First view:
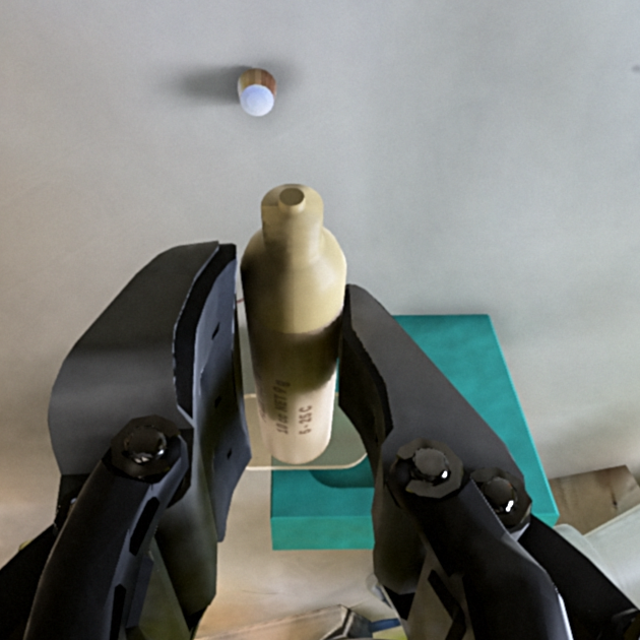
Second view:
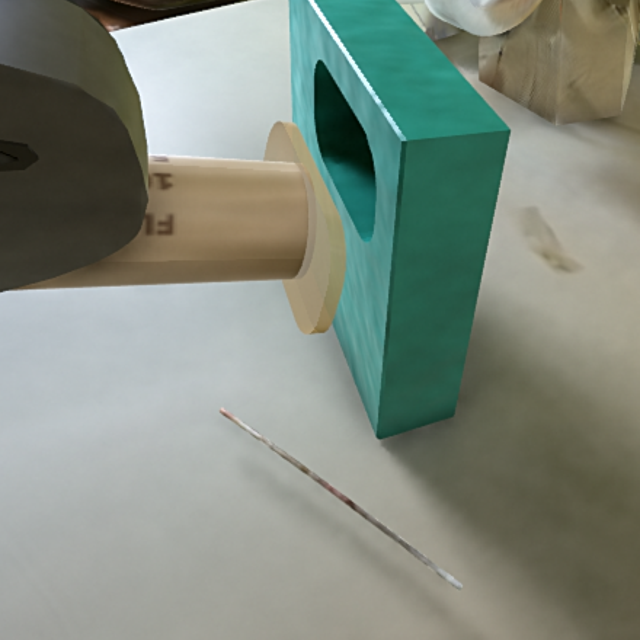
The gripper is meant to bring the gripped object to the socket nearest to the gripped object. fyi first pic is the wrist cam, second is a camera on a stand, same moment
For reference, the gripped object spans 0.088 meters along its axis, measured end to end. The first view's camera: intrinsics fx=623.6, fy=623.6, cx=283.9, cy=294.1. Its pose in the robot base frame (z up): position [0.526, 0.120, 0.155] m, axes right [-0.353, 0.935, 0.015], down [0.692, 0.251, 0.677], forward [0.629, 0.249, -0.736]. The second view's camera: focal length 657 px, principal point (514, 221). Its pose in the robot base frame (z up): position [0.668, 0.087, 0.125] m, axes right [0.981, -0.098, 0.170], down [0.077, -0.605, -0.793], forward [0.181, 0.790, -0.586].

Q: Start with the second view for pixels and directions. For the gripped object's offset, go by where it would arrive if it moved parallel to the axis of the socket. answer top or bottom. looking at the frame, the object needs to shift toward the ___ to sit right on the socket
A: top

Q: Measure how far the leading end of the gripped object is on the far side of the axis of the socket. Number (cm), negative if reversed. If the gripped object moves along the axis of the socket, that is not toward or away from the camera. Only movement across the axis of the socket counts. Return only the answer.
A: -2.06

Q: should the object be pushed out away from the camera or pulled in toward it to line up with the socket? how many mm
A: pushed out away from the camera, 20.6 mm

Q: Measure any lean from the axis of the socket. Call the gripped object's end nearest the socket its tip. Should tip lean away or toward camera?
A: toward

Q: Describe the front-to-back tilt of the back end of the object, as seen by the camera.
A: Leaning toward the camera

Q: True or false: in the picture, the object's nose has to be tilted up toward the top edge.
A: True
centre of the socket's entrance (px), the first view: (380, 449)
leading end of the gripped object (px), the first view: (295, 431)
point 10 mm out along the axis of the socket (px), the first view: (383, 428)
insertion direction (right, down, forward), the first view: [0.02, 0.74, 0.68]
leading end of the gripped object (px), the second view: (303, 221)
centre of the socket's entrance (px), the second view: (341, 147)
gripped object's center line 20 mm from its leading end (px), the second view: (162, 219)
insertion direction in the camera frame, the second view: [0.87, -0.15, 0.46]
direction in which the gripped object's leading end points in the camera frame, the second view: [0.82, 0.01, 0.58]
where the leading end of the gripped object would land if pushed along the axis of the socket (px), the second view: (381, 209)
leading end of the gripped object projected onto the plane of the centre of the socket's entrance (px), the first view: (296, 458)

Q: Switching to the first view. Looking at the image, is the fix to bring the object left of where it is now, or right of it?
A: The fix is to bring it right.

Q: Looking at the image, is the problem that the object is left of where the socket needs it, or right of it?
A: It's left of it.

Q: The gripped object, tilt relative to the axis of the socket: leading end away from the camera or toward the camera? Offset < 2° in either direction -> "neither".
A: away

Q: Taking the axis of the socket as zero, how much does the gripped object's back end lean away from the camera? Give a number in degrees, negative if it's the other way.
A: -12

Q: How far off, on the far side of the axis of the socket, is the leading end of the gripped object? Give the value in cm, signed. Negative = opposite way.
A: -0.53
